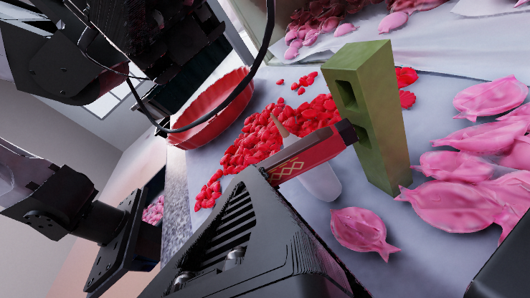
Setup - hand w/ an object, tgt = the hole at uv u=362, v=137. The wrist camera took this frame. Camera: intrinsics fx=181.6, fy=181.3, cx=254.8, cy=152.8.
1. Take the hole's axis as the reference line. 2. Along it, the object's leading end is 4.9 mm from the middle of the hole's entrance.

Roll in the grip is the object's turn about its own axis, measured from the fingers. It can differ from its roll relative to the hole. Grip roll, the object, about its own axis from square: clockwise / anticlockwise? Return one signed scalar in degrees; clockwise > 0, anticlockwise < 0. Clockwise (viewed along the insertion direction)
9

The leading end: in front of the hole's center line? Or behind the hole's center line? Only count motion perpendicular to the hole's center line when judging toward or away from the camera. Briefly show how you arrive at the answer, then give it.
Leading end at (353, 128), hole at (362, 137)
Gap along the axis ≈ 4.9 mm
Pushed straight in, it lands at (360, 122)
Its miss has a component of 10.0 px toward the viewer
Scale that way ≈ 0.87 px/mm
Offset = 10.0 / 0.87 = 11.5 mm
=> in front

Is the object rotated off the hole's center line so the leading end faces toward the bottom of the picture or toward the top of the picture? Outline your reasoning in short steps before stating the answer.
Leading end at (353, 128)
50 mm back along its center line: (272, 171)
If it were straight, that would be at (280, 193)
The difference has a component of 23.6 px toward the top of the picture
At about 1.78 px/mm, that's 23.6 / 1.78 = 13.3 mm
Its back end leans asin(13.3 / 50) = 15° that way, so its leading end points toward the bottom of the picture
=> down

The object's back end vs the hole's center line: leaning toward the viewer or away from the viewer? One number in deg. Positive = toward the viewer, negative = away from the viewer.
-16

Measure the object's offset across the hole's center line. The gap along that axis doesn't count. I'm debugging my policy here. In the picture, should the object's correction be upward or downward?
Downward

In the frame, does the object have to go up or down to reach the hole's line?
It has to go down in the frame.
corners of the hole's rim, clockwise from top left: (351, 123), (365, 128), (373, 150), (359, 144)
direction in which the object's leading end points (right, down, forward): [0.80, -0.48, -0.36]
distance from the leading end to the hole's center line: 13.1 mm
